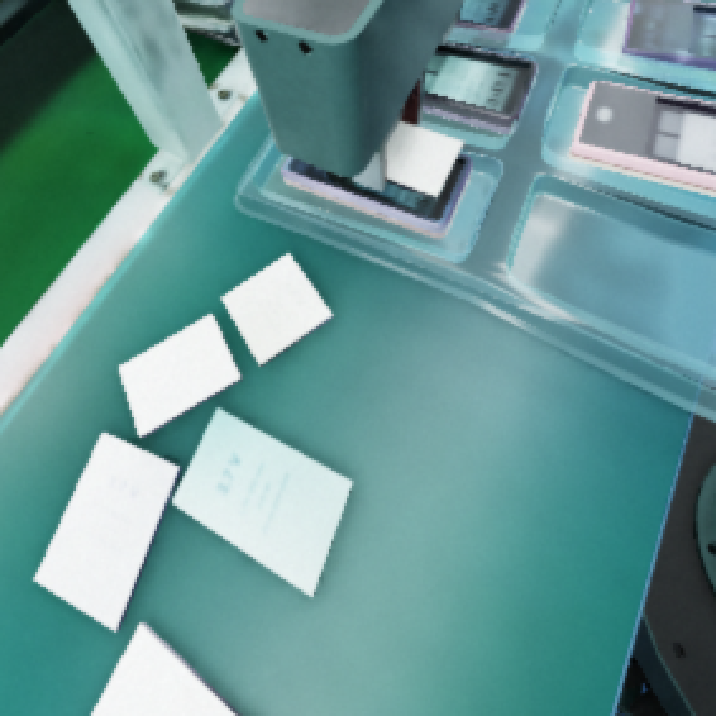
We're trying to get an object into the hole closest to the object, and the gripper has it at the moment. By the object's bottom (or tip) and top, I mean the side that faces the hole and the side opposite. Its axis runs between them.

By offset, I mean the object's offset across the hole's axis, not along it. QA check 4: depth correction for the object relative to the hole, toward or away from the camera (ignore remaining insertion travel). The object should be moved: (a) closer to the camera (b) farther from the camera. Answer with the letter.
a

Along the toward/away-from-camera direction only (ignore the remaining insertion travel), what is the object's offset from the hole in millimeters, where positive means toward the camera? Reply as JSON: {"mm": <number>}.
{"mm": -7.0}

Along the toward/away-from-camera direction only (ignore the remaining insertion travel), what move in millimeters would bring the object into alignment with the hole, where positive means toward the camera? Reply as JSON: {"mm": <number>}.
{"mm": 7.0}
